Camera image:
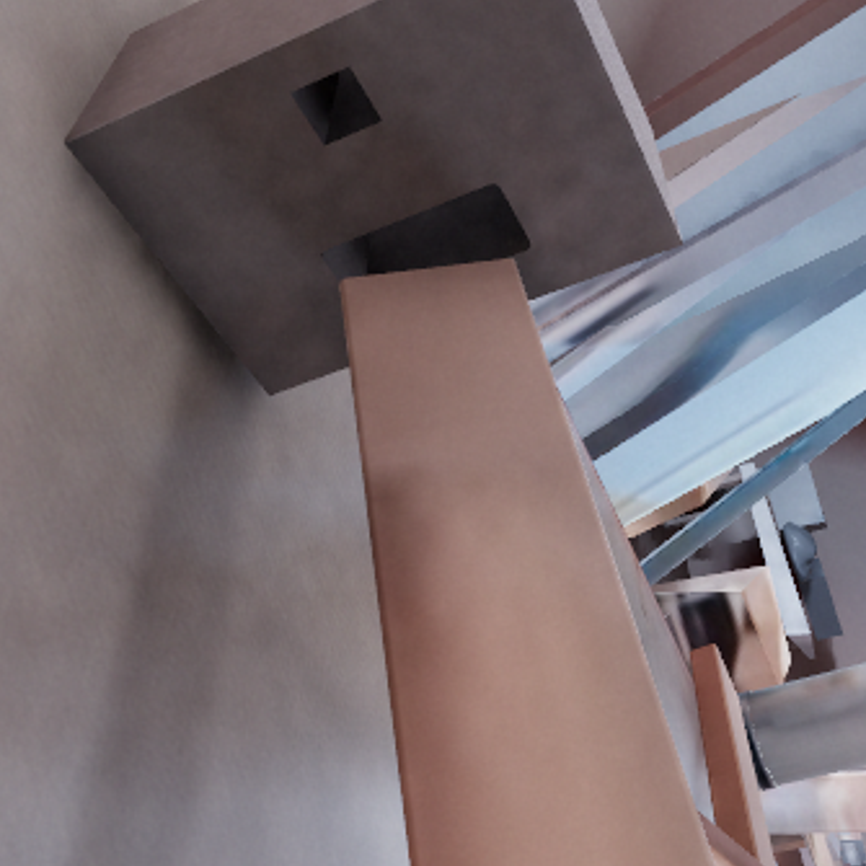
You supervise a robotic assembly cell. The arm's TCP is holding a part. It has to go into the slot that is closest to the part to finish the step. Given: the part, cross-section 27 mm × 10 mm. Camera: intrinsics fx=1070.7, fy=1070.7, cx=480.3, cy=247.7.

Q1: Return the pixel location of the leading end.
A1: (429, 293)
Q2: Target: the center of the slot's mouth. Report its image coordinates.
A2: (425, 250)
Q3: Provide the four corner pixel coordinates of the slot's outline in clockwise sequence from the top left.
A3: (318, 252), (497, 181), (533, 247), (360, 313)
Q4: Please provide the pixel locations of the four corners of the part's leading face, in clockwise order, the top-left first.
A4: (338, 279), (515, 257), (514, 306), (344, 328)
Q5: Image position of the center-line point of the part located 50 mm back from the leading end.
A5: (489, 563)
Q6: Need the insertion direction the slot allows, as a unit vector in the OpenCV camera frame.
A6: [-0.01, -0.59, 0.81]
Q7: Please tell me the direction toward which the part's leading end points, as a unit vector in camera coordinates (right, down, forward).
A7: [-0.18, -0.60, 0.78]
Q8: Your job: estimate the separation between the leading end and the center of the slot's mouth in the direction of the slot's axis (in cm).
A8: 0.43 cm
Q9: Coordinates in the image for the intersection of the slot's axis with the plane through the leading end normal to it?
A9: (425, 267)
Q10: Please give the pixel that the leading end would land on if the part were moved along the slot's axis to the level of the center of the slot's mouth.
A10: (430, 276)
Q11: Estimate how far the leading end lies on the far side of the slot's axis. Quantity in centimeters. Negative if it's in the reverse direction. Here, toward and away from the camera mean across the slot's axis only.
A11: 0.50
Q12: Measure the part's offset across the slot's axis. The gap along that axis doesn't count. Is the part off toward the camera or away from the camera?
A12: away from the camera
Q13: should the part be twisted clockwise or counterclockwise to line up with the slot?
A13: counterclockwise
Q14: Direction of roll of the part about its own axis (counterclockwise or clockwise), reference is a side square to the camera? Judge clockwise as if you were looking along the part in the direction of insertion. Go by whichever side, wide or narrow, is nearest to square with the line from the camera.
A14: Clockwise
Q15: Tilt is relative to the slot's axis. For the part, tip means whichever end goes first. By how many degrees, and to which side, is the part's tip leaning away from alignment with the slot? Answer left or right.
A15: 10 degrees, left
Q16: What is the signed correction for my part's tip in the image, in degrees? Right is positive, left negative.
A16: 10°
